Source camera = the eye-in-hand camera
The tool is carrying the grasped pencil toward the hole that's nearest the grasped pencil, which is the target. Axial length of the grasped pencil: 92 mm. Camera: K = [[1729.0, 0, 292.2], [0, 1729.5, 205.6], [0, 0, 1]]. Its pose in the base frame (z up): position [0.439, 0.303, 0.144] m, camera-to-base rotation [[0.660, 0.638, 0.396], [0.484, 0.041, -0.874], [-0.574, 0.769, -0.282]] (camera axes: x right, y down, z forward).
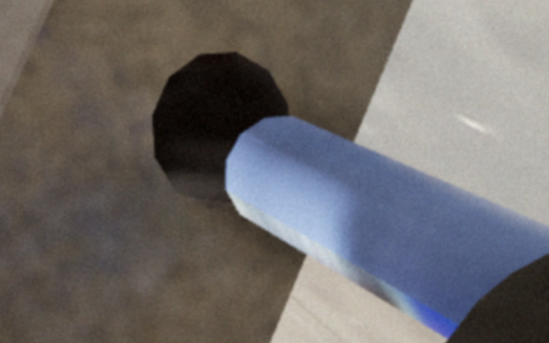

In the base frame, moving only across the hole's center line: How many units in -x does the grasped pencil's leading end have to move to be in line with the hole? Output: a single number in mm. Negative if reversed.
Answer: 1.9
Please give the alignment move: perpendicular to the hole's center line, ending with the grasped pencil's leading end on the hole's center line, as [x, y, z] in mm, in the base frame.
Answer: [-1.9, 0.1, -2.1]
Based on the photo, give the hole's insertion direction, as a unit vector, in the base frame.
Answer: [-0.03, -1.00, 0.00]
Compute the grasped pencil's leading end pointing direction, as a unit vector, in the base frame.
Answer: [-0.04, -0.98, -0.19]
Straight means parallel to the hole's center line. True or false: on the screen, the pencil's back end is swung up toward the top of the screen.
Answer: False
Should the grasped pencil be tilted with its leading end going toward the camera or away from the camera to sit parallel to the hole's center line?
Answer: Toward
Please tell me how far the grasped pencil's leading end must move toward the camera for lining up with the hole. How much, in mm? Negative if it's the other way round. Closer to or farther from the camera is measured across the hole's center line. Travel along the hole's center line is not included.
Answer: 0.2
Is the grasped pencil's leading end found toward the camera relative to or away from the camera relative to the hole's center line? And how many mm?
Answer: Away, 0.2 mm
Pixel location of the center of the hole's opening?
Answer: (222, 130)
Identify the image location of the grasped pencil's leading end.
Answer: (278, 171)
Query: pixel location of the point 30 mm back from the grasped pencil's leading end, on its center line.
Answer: (476, 273)
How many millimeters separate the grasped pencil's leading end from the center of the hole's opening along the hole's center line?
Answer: 8.6 mm
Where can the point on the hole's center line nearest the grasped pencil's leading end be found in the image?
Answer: (277, 132)
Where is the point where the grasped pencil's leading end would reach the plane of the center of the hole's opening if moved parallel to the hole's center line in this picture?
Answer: (223, 166)
